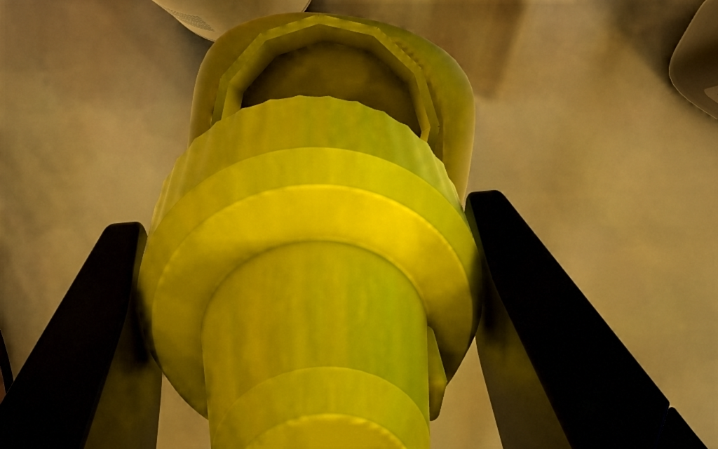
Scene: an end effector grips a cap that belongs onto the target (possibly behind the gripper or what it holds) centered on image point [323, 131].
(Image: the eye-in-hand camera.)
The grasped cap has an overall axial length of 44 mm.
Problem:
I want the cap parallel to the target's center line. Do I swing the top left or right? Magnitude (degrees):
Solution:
4° left

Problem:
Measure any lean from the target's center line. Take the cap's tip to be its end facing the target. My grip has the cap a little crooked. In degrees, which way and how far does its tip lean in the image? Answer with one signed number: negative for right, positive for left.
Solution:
4°

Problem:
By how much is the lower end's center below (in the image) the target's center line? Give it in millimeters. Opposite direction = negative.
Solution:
15.4

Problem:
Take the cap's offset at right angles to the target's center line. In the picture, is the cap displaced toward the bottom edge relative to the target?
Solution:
Yes

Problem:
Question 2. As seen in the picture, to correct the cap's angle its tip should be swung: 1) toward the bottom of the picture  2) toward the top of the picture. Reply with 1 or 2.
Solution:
1

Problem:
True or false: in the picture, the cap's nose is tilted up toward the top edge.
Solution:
True

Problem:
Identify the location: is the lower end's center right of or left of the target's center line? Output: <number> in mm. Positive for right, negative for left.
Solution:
-1.3

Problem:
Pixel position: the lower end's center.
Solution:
x=309, y=240

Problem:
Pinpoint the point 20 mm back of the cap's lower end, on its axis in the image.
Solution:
x=314, y=327

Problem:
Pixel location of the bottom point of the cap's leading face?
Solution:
x=308, y=363

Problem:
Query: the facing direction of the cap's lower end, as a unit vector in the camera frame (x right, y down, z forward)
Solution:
[-0.08, -0.47, 0.88]

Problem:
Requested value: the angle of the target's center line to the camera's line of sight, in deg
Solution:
3

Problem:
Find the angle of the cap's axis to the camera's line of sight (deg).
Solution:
29

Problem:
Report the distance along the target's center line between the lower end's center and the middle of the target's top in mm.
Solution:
Unclear when looking along the axis: probably 15 to 28 mm. A side view would help.

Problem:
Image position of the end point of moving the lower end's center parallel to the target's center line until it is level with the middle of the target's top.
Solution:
x=315, y=231

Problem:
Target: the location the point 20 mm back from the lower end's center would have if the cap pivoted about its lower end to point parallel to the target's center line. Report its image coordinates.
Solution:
x=299, y=256
